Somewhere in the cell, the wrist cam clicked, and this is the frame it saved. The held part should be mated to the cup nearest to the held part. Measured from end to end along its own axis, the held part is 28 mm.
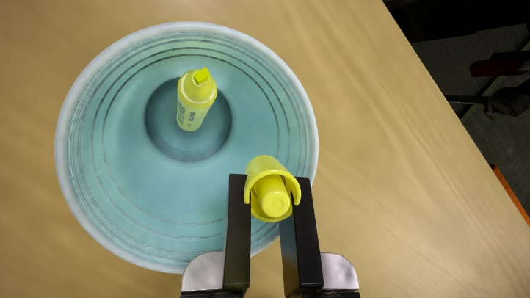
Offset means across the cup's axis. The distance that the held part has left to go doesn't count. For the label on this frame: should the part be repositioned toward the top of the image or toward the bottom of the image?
Top
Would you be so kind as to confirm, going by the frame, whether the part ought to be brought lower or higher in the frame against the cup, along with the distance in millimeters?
Higher, 6 mm
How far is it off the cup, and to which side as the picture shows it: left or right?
23 mm to the right
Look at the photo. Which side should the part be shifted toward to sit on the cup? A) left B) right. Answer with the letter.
A
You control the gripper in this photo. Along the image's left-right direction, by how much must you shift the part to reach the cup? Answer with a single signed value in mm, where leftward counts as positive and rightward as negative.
+23 mm
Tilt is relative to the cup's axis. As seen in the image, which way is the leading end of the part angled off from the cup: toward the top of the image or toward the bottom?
top
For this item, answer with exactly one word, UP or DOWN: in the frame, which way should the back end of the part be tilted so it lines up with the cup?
UP
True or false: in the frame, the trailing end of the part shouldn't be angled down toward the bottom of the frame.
True
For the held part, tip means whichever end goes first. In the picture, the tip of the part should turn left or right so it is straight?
left
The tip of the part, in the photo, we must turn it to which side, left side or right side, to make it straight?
left
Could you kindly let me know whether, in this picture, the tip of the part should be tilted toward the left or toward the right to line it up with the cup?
The tip should be tilted toward the left.
